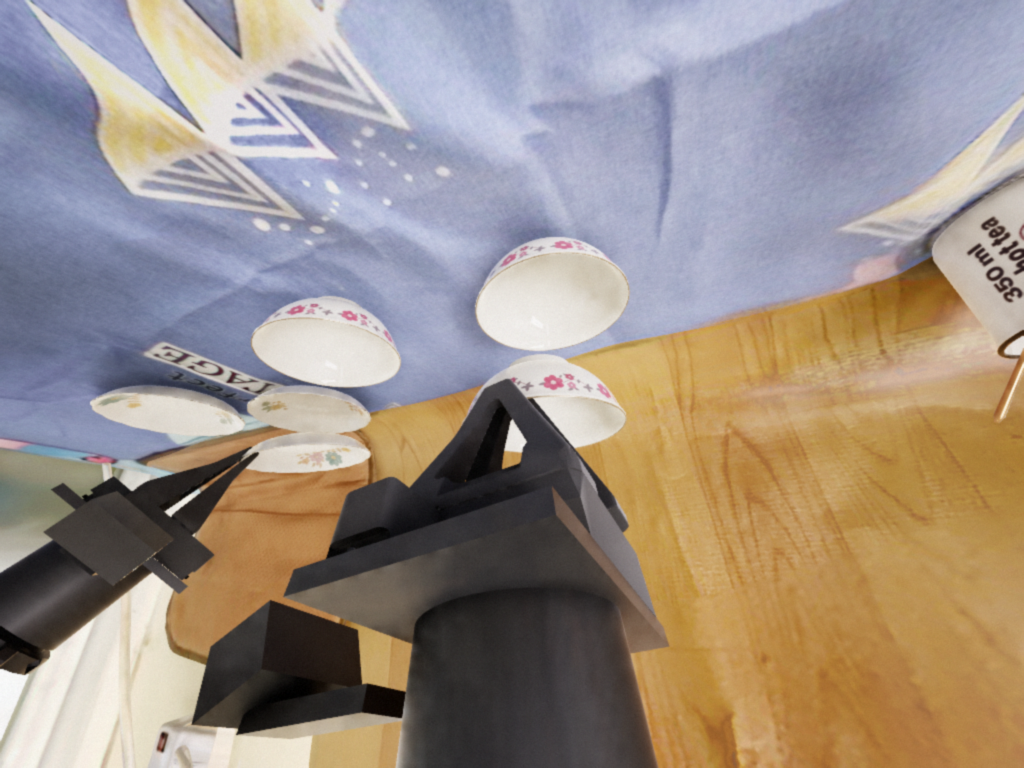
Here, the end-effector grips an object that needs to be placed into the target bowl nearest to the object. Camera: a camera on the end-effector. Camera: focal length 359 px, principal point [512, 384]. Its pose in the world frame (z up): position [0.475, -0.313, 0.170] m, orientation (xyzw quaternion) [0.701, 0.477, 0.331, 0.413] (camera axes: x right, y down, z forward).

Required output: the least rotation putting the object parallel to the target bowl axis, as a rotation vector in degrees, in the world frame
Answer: [-2, 1, 0]

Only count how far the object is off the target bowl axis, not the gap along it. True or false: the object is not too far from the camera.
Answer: False

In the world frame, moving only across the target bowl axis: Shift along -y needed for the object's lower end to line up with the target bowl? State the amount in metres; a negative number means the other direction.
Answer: -0.0153

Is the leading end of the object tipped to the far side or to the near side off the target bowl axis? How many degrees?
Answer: Far side, 1°

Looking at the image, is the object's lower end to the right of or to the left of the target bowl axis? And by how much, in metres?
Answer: Left, 0.0125 m

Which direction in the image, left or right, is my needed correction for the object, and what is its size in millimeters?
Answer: Right, 12.5 mm

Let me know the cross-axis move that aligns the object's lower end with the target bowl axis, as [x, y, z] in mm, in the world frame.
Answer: [-14.5, 15.3, 0.0]
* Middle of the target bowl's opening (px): [551, 310]
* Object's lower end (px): [538, 370]
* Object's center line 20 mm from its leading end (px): [540, 400]
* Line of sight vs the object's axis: 62°
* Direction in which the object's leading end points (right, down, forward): [-0.03, -0.89, 0.45]

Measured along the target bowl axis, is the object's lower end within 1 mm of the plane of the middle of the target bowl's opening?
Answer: No
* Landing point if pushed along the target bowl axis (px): [533, 329]
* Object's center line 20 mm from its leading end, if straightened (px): [541, 400]
